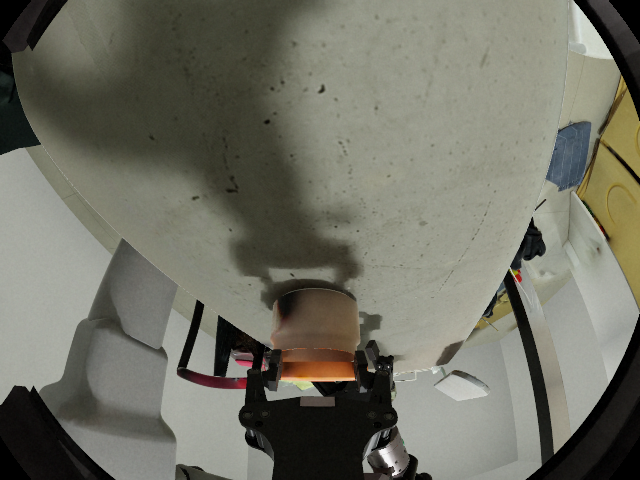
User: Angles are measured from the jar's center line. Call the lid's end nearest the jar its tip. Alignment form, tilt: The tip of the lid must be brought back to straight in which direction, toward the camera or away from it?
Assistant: The tip must be brought back 7° away from the camera.

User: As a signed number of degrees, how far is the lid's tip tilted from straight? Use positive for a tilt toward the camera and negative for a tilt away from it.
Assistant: +7°

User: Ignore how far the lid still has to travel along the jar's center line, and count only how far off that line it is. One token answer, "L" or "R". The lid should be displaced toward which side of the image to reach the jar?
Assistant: L

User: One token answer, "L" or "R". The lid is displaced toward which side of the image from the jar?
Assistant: R

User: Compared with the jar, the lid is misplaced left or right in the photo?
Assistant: Right
